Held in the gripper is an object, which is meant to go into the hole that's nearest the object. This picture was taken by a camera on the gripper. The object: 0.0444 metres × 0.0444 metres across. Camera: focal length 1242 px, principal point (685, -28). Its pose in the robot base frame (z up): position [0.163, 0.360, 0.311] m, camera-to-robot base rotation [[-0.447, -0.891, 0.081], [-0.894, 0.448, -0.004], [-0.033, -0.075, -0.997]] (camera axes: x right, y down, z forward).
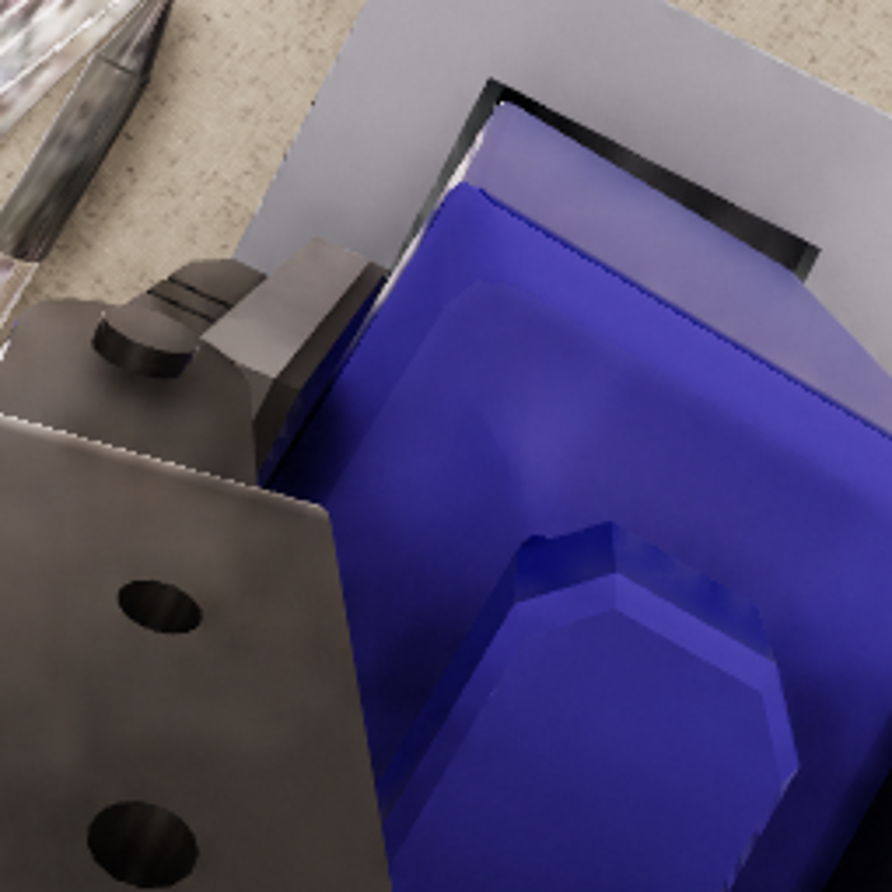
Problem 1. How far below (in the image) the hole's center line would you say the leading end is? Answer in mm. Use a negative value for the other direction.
-0.2

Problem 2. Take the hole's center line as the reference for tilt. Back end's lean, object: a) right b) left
a

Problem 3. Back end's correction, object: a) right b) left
b

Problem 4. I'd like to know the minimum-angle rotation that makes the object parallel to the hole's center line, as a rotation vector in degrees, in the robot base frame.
[-6, 6, 0]

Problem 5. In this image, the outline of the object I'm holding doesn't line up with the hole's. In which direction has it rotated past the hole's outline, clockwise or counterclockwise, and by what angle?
Clockwise, 4°.

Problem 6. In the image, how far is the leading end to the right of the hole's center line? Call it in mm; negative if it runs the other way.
-0.1

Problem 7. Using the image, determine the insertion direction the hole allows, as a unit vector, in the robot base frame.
[0.00, 0.00, -1.00]

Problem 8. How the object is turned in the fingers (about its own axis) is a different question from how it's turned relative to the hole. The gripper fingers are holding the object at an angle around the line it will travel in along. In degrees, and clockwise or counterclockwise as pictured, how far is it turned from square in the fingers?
5 degrees, clockwise

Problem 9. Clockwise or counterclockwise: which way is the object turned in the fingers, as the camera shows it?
clockwise

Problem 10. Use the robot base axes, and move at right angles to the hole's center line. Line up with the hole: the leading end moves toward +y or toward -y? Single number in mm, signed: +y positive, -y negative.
-0.1

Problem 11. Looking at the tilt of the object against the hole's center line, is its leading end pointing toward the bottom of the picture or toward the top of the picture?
up

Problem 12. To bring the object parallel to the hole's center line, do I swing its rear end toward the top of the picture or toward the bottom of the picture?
up

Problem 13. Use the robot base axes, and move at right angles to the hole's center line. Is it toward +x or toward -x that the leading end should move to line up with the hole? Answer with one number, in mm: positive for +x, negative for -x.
-0.2

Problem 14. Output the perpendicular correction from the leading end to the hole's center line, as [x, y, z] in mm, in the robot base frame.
[-0.2, -0.1, 0.0]

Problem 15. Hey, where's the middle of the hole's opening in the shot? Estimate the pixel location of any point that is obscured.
(567, 331)

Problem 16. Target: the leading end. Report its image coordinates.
(560, 340)

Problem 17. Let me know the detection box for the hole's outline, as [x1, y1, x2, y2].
[313, 74, 823, 596]

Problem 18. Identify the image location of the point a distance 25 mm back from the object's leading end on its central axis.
(562, 402)

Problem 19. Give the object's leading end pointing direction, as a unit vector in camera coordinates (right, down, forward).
[-0.11, 0.04, 0.99]

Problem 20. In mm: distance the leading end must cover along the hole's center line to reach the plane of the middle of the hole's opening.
Can't tell exactly from nearly end-on: about 1 to 19 mm. A look from the side would help.

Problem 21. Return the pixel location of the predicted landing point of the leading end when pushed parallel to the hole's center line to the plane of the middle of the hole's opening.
(566, 329)
